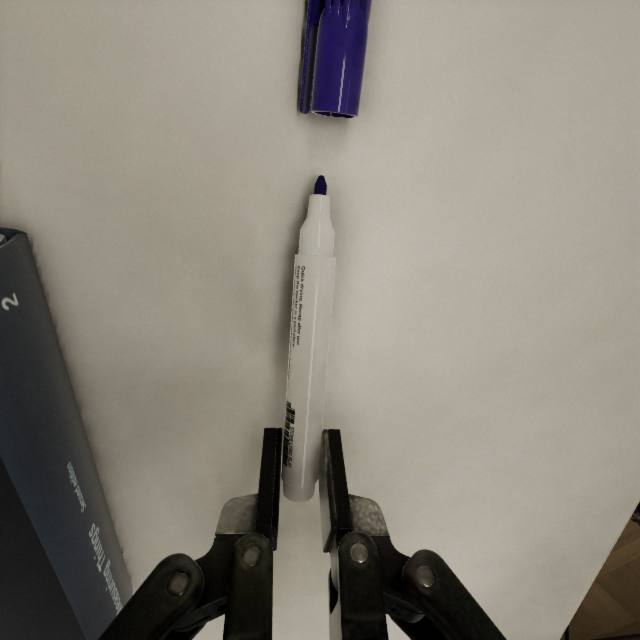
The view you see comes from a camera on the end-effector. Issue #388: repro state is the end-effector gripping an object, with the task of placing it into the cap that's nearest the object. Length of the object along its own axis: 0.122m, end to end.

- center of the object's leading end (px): [321, 174]
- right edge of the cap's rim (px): [354, 117]
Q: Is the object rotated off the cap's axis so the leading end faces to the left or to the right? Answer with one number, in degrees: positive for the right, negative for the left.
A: -2
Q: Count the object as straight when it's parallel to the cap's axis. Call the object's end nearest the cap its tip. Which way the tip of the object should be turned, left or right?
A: It should be turned to the right.
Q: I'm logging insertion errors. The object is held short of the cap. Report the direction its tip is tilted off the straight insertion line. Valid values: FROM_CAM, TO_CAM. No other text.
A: FROM_CAM
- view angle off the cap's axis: 85°
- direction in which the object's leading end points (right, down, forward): [0.07, -0.99, -0.13]
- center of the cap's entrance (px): [334, 114]
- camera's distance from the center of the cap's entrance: 13.3 cm
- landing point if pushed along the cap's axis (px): [327, 113]
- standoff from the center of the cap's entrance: 18.7 mm
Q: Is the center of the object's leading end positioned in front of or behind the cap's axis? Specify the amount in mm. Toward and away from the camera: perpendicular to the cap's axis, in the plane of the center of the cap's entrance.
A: Can't tell exactly from this view: probably between 9.0 mm in front and 6.0 mm behind. A closer look or another angle would help.
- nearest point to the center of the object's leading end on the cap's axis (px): [328, 175]
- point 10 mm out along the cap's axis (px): [330, 148]
